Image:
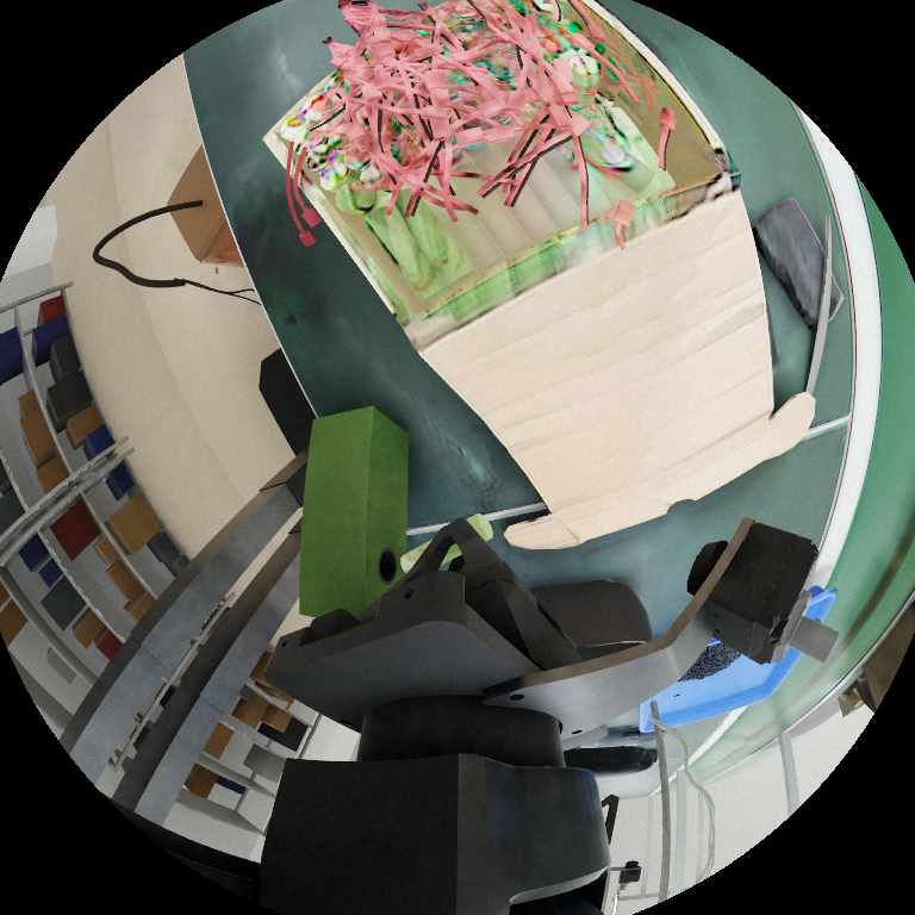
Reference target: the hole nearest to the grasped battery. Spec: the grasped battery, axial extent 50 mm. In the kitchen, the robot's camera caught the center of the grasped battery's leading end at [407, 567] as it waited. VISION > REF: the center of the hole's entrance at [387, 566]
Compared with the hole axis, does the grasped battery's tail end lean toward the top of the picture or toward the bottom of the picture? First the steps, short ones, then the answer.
Leading end at [407, 567]
50 mm back along its center line: [486, 524]
If it were straight, that would be at [499, 566]
The difference has a component of 42.3 px toward the top of the picture
At about 2.03 px/mm, that's 42.3 / 2.03 = 20.8 mm
Its tail end leans asin(20.8 / 50) = 25° that way, so its leading end points toward the bottom of the picture
Answer: up

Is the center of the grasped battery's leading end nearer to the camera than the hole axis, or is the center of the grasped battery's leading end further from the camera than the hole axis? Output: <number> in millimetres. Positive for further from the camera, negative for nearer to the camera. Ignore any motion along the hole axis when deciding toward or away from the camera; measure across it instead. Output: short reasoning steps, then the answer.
Leading end at [407, 567], hole at [387, 566]
Gap along the axis ≈ 9.6 mm
Pushed straight in, it lands at [392, 567]
Its miss has a component of 4.2 px further from the camera
Scale that way ≈ 0.92 px/mm
Offset = 4.2 / 0.92 = 4.6 mm
Answer: 4.6

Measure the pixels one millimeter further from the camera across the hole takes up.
0.9

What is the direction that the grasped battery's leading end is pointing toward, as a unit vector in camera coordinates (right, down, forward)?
[-0.82, 0.53, 0.22]

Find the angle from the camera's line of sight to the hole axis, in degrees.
59°

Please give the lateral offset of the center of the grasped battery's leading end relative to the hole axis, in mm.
4.6 mm
